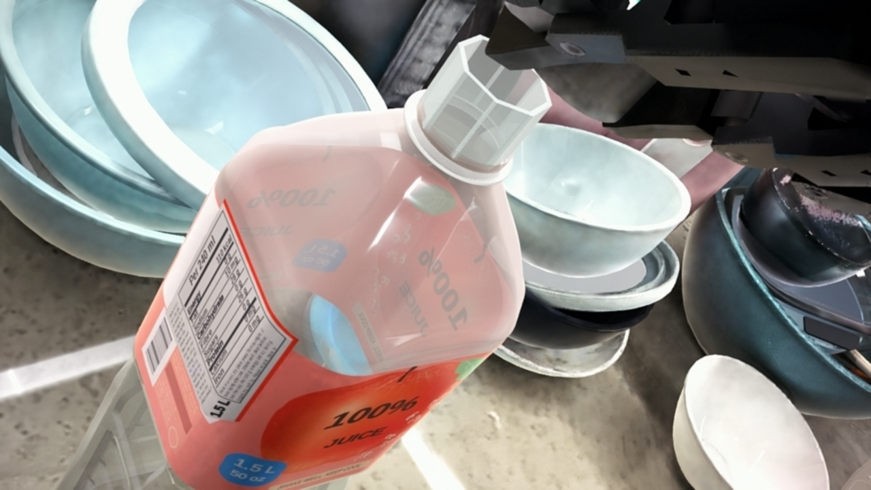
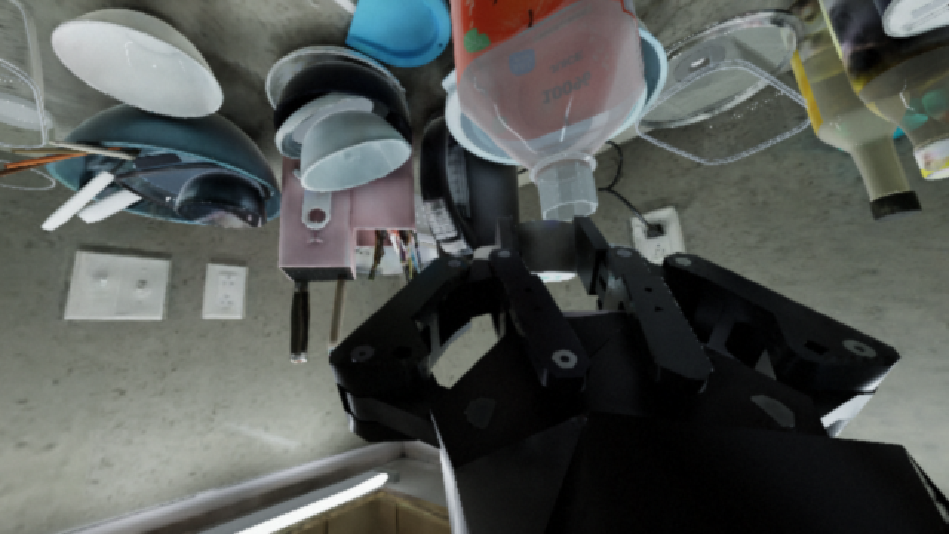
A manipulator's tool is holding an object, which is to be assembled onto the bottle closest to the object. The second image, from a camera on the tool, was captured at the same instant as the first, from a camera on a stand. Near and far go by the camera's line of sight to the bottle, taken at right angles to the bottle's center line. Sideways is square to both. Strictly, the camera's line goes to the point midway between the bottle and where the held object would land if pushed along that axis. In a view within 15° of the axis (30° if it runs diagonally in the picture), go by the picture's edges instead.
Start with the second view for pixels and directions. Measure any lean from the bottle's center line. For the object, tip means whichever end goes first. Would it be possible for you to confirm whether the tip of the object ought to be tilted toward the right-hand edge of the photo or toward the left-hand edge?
It ought to be tilted toward the left-hand edge.

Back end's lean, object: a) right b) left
b

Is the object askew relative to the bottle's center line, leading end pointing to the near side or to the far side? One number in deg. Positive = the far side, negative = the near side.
-0.8
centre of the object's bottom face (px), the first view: (571, 73)
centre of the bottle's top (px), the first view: (506, 73)
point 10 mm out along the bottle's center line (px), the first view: (529, 43)
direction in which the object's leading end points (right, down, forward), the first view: [-0.56, 0.58, 0.59]
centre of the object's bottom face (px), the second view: (540, 229)
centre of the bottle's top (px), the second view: (569, 212)
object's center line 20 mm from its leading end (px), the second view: (541, 270)
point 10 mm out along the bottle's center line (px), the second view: (572, 231)
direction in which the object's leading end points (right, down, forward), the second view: [0.00, -0.98, 0.20]
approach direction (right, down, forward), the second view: [-0.07, -0.97, 0.23]
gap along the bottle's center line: 7.0 mm
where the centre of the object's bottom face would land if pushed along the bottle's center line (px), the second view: (538, 216)
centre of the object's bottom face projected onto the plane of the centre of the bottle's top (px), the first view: (554, 93)

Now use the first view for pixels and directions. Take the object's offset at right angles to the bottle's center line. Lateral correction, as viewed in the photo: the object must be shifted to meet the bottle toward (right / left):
Left
